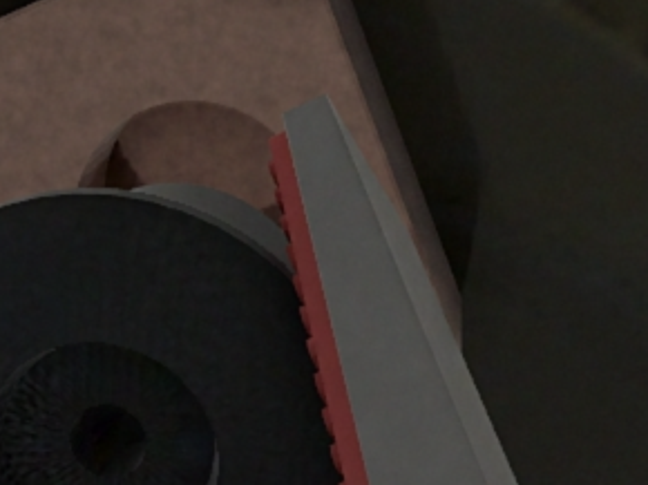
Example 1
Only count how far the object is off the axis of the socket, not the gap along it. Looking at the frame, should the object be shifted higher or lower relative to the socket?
Lower
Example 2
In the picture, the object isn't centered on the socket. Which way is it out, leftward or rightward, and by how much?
Rightward, 9.9 mm
